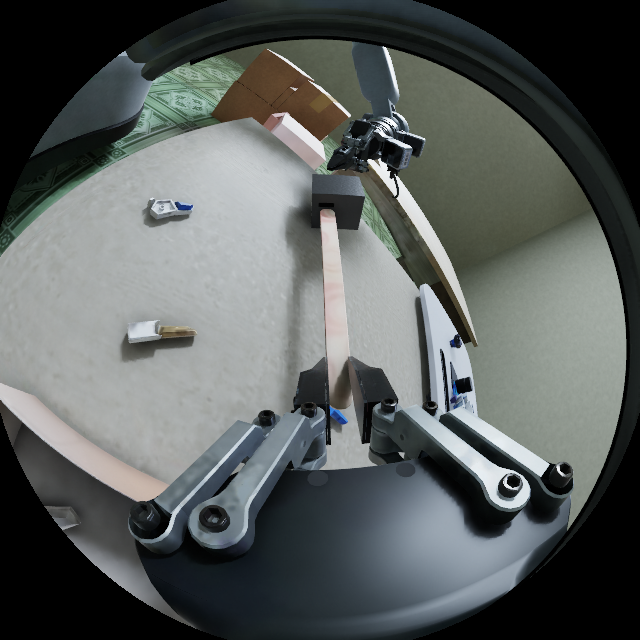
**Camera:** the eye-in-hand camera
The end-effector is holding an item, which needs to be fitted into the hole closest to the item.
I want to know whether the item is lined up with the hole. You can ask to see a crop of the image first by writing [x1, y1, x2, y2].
[280, 190, 380, 290]
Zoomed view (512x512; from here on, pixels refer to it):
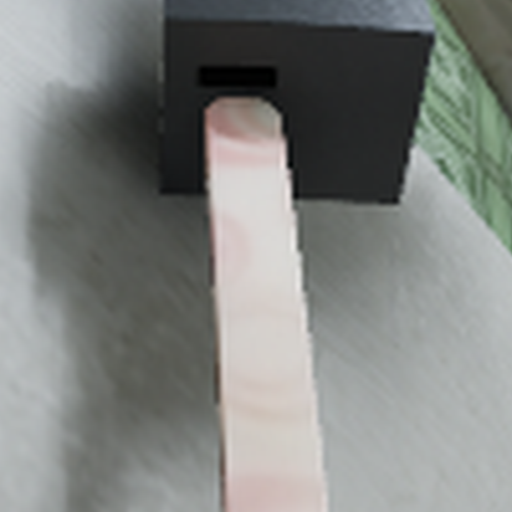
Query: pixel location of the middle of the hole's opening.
(237, 76)
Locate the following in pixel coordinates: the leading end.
(241, 103)
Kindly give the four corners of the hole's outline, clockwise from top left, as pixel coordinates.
(197, 64), (278, 67), (276, 88), (196, 86)
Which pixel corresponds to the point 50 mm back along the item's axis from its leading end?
(254, 266)
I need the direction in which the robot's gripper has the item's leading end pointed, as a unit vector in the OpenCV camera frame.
[-0.02, -0.87, 0.49]
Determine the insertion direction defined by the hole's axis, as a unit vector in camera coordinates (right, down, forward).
[-0.02, -0.89, 0.46]
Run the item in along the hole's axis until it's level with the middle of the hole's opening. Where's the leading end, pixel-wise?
(240, 83)
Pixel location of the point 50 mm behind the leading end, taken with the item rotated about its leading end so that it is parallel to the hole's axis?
(252, 275)
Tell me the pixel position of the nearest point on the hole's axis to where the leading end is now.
(238, 96)
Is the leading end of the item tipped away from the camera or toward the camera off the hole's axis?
away
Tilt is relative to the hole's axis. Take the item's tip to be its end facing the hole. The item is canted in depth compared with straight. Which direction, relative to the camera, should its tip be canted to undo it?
Toward the camera
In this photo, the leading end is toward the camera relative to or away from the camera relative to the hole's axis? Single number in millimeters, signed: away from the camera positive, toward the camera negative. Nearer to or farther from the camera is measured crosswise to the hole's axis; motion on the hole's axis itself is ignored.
+2
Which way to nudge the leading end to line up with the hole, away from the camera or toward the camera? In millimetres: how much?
toward, 2 mm
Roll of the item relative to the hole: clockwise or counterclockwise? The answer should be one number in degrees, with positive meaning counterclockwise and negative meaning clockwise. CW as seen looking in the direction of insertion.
-2.5
